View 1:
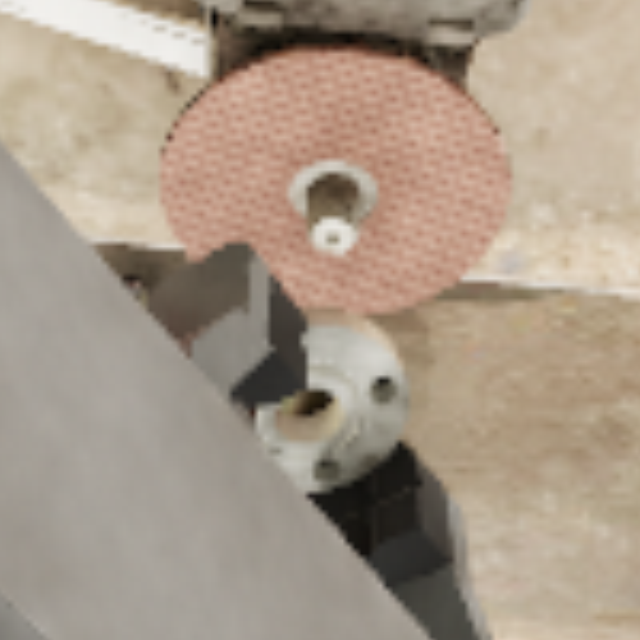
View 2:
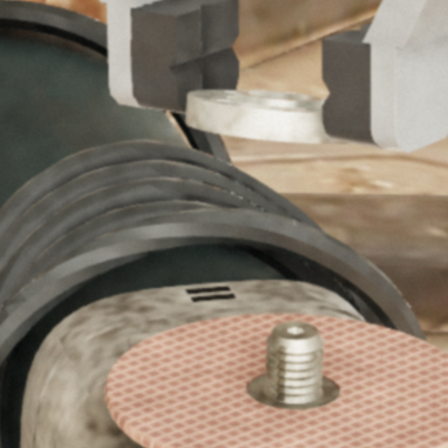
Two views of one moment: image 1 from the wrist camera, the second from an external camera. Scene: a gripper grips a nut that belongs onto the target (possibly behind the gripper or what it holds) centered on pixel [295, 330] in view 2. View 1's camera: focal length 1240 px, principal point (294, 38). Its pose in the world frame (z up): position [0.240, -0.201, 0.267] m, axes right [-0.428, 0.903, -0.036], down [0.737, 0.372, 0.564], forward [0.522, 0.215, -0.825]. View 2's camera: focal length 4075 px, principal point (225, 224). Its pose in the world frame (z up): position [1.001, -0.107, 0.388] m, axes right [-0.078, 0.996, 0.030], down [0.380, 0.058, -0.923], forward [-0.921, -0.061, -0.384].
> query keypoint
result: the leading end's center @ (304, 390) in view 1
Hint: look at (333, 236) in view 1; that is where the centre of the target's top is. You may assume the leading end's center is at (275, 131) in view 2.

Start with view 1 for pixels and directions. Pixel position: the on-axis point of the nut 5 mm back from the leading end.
(308, 411)
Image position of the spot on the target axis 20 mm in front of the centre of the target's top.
(332, 323)
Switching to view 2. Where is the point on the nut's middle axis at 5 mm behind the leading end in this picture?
(278, 101)
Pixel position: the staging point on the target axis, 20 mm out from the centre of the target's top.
(300, 220)
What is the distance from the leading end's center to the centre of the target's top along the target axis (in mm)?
35.5
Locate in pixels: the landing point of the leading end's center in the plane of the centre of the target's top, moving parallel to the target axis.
(268, 328)
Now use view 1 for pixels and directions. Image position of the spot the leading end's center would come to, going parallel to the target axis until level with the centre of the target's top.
(310, 226)
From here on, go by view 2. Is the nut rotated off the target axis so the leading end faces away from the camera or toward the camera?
toward
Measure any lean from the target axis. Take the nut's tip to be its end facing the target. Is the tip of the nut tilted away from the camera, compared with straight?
No
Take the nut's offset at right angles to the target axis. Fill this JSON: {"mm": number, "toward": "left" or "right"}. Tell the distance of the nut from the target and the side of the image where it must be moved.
{"mm": 4.7, "toward": "right"}
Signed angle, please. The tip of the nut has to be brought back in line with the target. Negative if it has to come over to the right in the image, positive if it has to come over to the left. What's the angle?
-3.1°
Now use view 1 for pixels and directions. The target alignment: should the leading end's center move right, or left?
right
